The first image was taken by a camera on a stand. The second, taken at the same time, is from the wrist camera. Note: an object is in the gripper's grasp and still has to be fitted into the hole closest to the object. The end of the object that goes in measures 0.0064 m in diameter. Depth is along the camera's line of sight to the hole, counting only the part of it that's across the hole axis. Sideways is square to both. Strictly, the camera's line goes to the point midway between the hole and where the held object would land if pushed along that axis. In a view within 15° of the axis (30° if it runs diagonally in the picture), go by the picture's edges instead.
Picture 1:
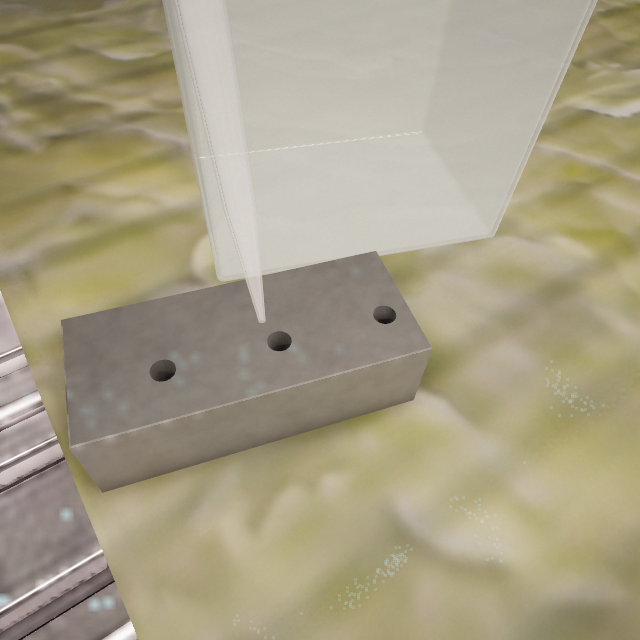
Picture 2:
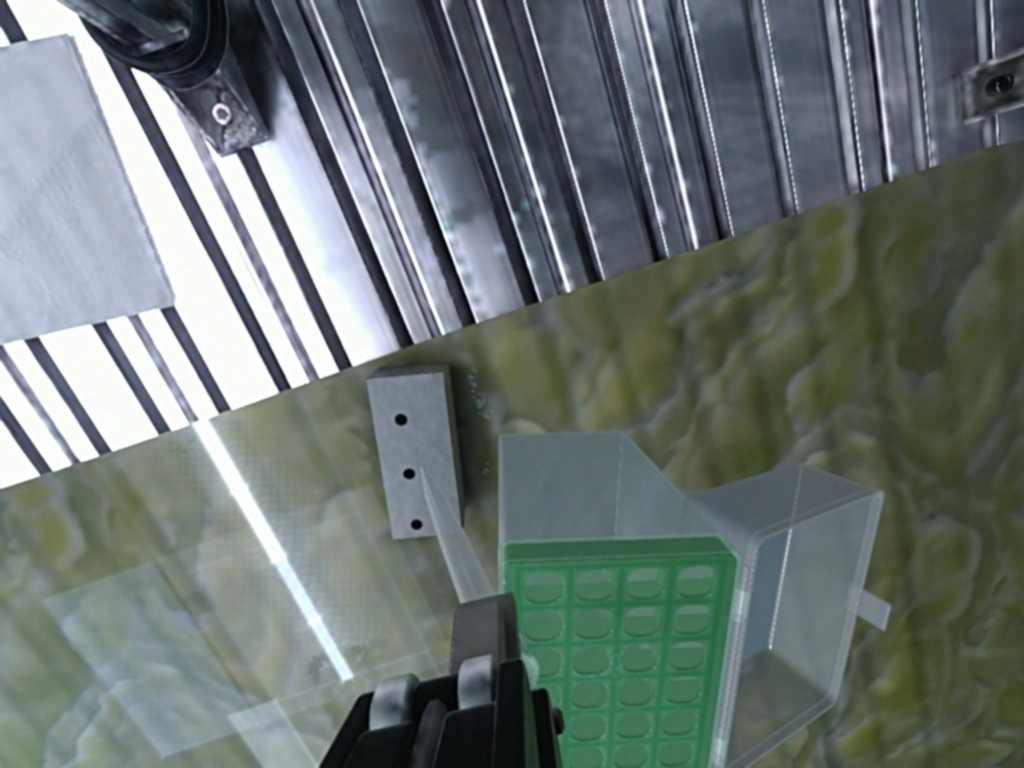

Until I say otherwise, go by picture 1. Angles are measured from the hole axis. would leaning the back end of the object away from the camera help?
no
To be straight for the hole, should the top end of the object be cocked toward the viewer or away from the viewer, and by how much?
Toward the viewer, 16°
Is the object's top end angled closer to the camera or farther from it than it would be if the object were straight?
It's angled farther from the camera.
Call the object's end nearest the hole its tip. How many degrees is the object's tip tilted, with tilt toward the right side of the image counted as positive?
6°
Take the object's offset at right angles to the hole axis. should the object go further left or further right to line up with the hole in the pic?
further right
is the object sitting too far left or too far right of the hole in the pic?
too far left
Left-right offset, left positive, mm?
4.7 mm
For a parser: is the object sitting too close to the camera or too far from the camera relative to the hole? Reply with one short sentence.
It is too far from the camera.
